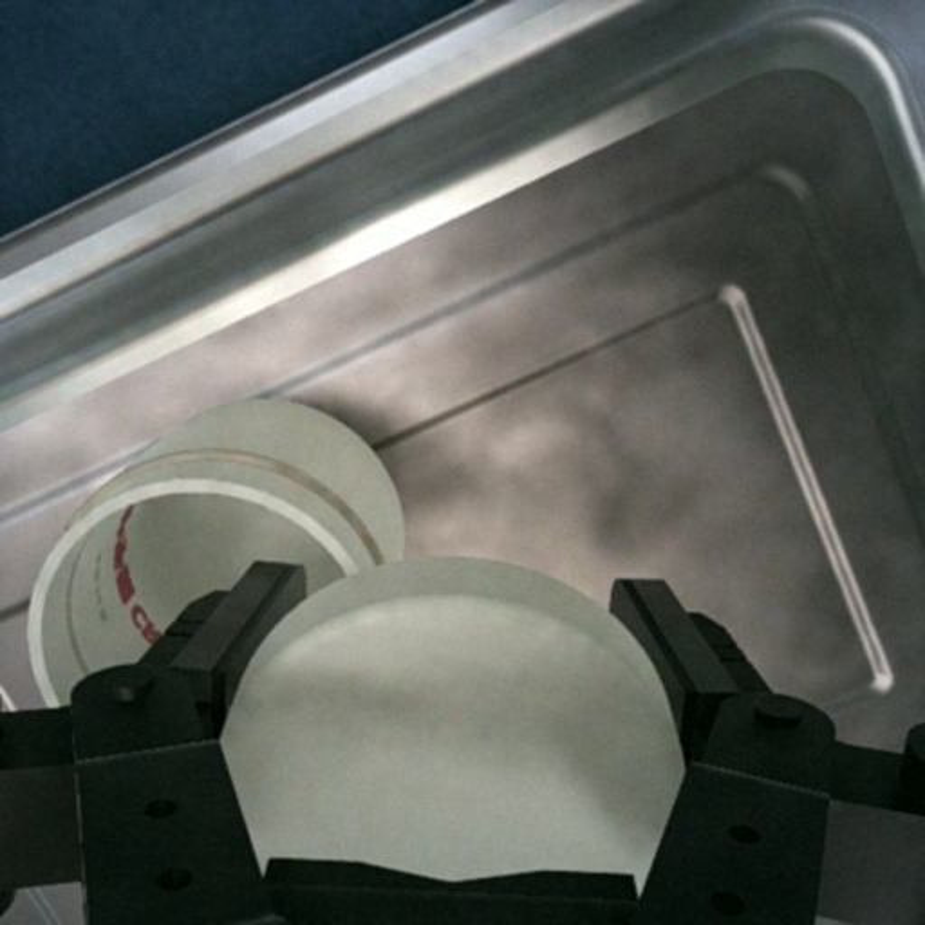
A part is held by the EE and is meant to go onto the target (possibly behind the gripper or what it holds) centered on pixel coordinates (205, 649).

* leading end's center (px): (451, 751)
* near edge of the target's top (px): (242, 483)
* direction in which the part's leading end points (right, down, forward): [0.02, -0.38, 0.93]
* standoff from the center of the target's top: 9.6 mm
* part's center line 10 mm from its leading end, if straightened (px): (450, 798)
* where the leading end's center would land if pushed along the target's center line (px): (452, 711)
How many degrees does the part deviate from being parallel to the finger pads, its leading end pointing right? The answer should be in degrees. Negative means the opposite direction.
0.3
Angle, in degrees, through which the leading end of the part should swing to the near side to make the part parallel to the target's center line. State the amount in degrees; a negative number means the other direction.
-6.4
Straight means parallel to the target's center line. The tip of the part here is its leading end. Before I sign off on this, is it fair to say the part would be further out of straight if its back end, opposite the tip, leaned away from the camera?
Yes
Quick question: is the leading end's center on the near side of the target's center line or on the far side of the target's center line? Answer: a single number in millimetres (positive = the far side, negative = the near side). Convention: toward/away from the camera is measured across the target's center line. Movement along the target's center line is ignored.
0.4
